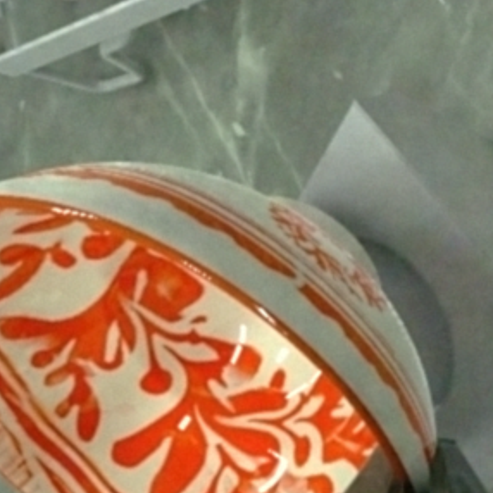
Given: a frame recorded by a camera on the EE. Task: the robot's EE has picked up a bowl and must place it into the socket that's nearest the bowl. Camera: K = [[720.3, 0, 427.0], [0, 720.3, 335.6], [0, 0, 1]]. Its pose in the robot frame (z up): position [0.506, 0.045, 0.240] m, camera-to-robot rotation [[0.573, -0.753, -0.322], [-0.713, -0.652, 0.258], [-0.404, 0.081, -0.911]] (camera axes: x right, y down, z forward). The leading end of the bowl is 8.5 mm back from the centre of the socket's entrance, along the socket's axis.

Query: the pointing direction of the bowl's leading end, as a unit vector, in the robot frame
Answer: [0.43, 0.35, -0.83]
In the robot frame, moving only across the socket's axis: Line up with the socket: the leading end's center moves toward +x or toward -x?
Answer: -x
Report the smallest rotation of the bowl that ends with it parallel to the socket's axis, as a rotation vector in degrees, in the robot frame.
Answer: [-19, 6, -7]
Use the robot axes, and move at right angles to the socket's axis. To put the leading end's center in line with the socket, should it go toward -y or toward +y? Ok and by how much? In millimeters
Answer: 21.6 mm -y
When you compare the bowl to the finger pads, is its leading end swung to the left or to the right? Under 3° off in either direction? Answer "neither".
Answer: right
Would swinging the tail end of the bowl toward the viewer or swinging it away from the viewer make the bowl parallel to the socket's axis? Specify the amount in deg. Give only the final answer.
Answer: 5.3° away
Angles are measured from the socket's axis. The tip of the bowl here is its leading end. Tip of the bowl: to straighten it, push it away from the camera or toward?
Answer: Toward
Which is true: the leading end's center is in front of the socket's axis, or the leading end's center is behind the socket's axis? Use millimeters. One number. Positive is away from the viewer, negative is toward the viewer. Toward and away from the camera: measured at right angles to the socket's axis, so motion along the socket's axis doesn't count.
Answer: 5.7
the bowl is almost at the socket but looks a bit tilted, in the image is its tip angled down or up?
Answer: its tip is angled up.
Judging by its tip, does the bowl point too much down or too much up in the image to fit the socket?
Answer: up
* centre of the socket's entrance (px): (370, 334)
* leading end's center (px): (299, 276)
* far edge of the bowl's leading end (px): (246, 306)
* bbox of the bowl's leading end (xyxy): [217, 194, 383, 347]
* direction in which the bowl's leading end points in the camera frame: [0.34, -0.62, 0.71]
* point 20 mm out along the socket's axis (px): (317, 363)
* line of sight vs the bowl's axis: 46.6°
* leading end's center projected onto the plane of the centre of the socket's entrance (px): (321, 267)
